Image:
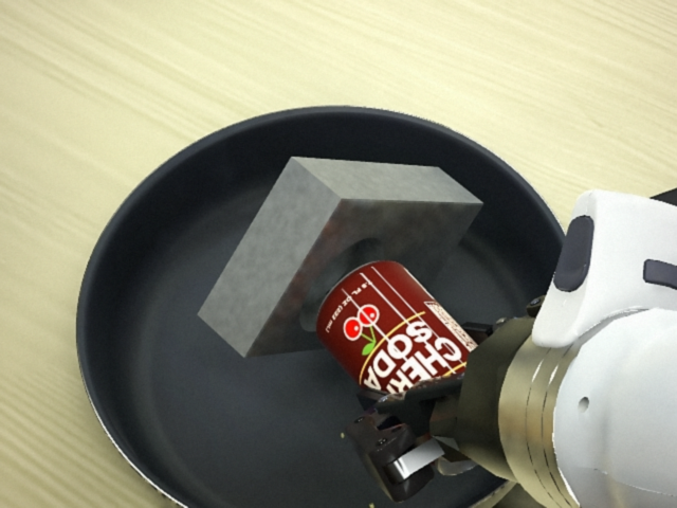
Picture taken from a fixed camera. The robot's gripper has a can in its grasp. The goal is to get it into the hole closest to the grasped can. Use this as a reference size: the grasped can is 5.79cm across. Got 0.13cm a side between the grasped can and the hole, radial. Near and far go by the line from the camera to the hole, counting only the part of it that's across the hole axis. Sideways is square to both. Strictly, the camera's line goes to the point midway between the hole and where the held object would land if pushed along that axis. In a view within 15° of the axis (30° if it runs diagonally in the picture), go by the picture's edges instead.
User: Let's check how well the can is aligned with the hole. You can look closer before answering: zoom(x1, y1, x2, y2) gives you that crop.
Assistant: zoom(270, 180, 520, 430)
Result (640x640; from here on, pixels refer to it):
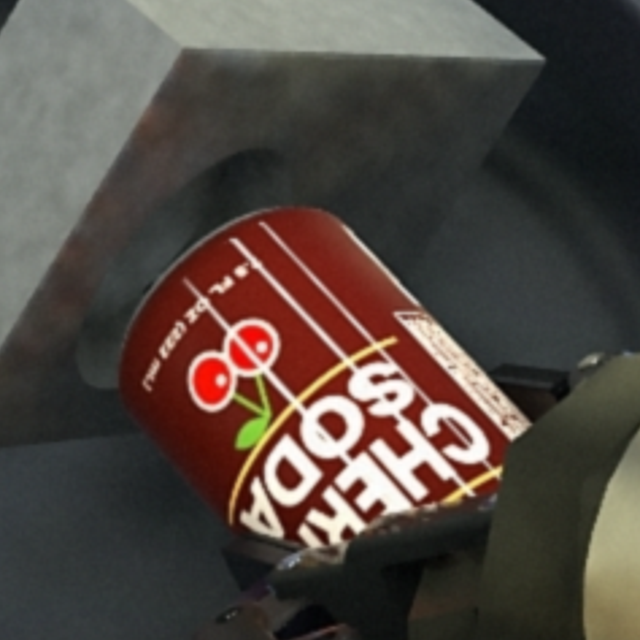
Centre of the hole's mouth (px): (185, 269)
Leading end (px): (219, 301)
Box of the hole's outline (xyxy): [76, 147, 292, 388]
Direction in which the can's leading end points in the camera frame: [-0.58, -0.64, 0.51]
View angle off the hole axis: 66°
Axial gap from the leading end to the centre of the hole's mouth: 9.2 mm
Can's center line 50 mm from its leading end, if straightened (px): (396, 455)
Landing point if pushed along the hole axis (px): (188, 274)
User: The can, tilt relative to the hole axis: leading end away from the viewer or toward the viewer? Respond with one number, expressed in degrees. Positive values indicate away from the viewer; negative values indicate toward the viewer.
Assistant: 6
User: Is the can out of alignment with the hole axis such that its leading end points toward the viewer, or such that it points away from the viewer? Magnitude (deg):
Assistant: Away, 6°
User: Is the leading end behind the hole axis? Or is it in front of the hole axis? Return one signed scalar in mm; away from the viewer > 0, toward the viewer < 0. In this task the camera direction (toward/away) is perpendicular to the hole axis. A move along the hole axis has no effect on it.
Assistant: 2.6
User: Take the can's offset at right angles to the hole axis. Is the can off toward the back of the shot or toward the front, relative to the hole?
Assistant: Toward the back
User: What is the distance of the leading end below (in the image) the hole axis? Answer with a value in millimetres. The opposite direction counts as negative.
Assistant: 0.5
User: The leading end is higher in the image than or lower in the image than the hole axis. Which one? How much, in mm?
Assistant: Lower, 0.5 mm
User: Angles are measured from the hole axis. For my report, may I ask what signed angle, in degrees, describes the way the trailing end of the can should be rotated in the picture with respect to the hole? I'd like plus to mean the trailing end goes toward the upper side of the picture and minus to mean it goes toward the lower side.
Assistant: +6°
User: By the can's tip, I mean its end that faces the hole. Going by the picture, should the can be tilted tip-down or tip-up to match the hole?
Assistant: tip-down
